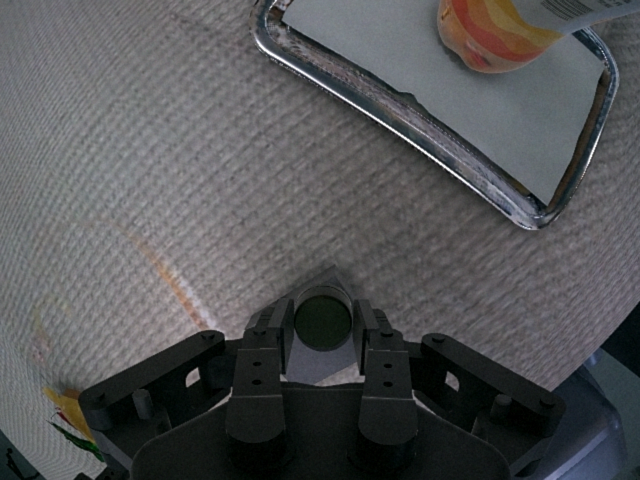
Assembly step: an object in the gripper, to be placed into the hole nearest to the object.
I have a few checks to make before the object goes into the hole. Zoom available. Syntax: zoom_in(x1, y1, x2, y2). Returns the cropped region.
zoom_in(230, 210, 410, 390)
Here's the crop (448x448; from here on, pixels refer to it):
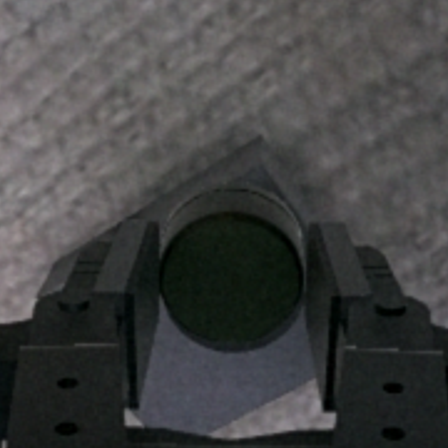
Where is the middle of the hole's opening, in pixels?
(233, 292)
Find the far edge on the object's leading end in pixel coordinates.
(229, 309)
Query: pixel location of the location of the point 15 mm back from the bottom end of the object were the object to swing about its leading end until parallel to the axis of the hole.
(230, 276)
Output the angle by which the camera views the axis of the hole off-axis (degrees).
27°
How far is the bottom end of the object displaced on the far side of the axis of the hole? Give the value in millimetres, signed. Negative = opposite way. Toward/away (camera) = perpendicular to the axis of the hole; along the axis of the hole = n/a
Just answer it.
-19.6
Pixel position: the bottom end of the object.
(232, 247)
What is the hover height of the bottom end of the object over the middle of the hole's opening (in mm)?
15.8 mm
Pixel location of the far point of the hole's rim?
(230, 352)
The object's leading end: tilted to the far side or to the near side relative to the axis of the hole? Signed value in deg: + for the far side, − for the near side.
0
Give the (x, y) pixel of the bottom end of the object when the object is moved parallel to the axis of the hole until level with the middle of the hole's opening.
(233, 221)
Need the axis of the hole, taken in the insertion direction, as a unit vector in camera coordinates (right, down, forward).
[0.03, -0.20, 0.98]
